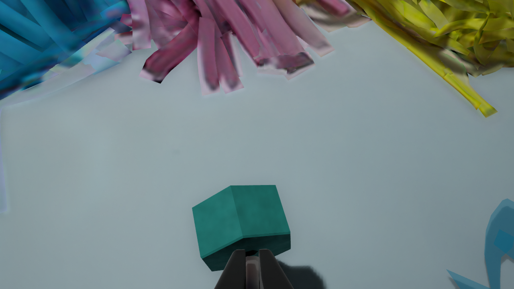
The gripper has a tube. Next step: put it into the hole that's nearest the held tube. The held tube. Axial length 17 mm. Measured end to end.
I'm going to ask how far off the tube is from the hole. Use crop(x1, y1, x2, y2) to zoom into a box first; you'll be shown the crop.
crop(200, 189, 300, 289)
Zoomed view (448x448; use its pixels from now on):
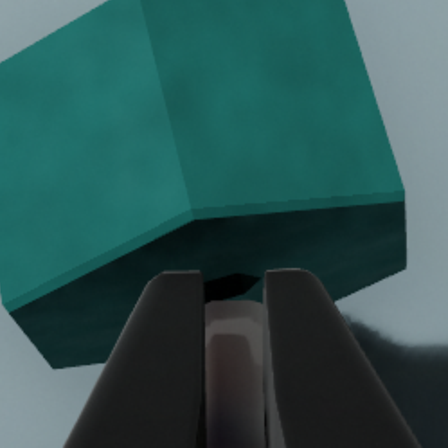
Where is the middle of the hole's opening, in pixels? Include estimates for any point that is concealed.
(219, 289)
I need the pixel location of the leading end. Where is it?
(233, 307)
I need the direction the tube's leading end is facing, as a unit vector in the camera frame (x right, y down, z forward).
[-0.01, -0.88, 0.47]
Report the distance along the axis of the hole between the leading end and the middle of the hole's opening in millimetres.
2.3 mm
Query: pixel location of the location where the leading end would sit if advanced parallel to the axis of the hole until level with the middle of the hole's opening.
(225, 273)
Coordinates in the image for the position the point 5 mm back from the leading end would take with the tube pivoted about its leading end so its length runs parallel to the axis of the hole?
(252, 382)
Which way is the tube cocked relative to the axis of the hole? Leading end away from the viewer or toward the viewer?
Toward
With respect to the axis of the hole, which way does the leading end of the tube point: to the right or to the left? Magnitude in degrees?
14° right
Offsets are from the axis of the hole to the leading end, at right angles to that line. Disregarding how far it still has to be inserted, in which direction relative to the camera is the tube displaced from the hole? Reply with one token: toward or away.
toward
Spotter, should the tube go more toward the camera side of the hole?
No
